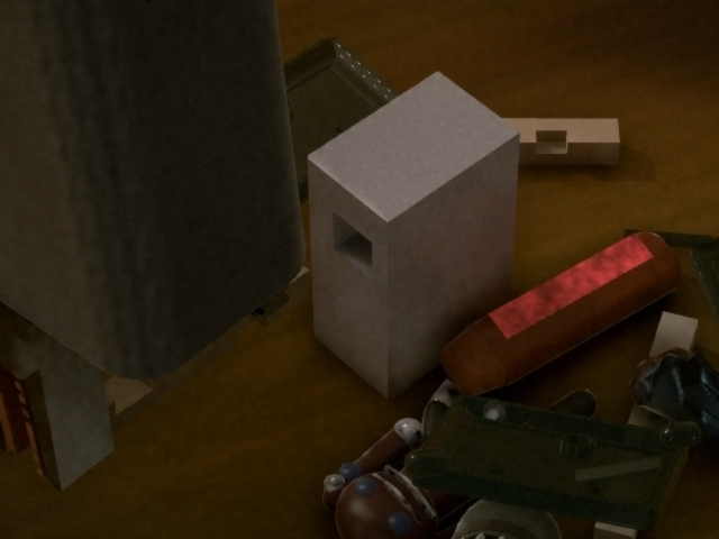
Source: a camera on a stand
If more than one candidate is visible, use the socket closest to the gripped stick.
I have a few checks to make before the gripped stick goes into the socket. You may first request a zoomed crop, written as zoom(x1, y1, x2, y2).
zoom(220, 150, 430, 360)
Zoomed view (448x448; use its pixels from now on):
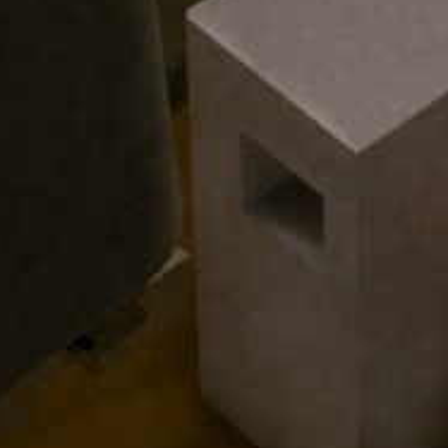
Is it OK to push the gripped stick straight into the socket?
Not yet. Tilt the gripped stick's tail end 11° farther from the camera, pivoting on its leading end. Turn it 2° clockwise, as seen from its tail end. Move the gripped stick 2.0 mm down in the image and 6.5 mm farther from the camera. Then guide it straight in.
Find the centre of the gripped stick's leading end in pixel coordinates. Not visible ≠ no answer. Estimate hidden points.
[157, 265]
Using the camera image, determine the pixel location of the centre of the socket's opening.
[282, 203]
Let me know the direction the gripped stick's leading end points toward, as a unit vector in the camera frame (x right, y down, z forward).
[0.66, -0.46, 0.60]
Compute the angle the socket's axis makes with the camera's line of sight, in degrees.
64
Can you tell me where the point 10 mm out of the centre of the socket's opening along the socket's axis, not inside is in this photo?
[215, 248]
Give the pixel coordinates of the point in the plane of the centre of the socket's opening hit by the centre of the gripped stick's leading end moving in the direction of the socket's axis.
[293, 173]
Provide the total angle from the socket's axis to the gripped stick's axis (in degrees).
11
